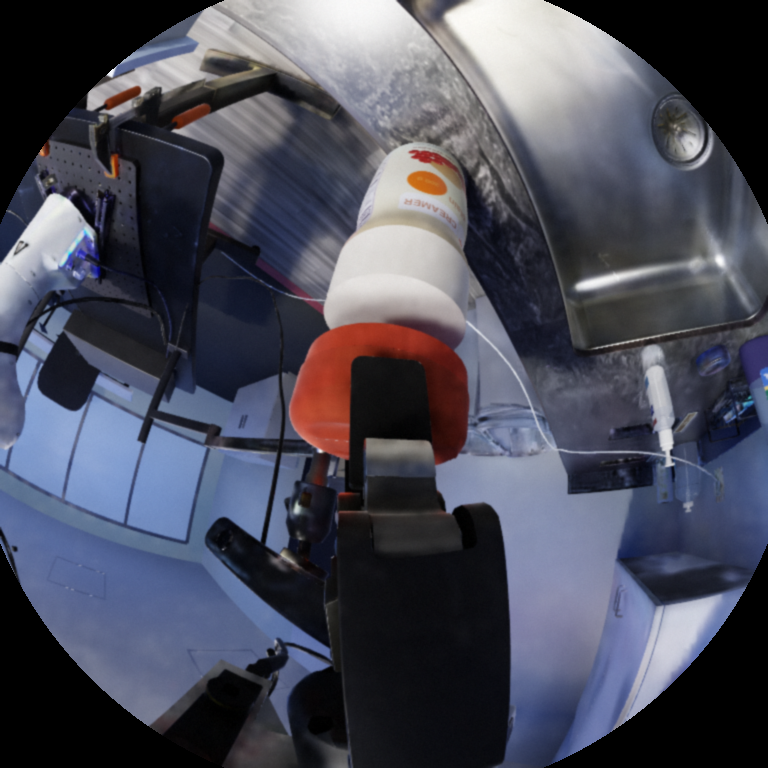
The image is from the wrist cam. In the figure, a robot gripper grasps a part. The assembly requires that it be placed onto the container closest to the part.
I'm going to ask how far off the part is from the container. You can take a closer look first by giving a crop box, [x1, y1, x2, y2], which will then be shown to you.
[260, 180, 520, 440]
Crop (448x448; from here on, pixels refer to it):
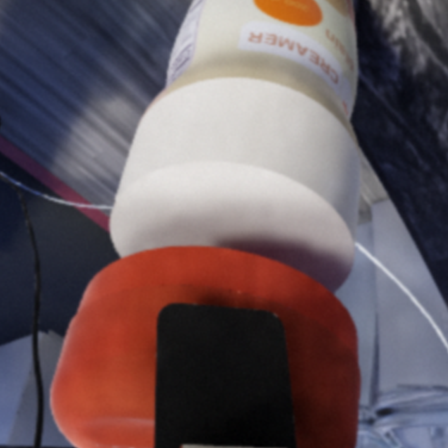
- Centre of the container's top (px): [229, 253]
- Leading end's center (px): [217, 337]
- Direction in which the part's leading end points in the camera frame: [0.15, -0.86, 0.48]
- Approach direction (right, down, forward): [0.16, -0.89, 0.42]
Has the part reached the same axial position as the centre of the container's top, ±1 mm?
No
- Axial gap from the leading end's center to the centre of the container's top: 20.5 mm
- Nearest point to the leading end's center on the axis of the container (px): [217, 320]
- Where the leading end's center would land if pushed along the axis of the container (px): [229, 273]
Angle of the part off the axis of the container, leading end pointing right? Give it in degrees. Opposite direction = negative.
0
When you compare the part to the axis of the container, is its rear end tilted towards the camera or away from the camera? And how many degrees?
Towards, 4°
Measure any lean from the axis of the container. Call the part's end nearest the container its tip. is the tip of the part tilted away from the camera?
yes
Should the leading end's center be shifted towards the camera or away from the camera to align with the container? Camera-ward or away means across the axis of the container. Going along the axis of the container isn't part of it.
Towards
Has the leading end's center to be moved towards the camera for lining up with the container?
Yes
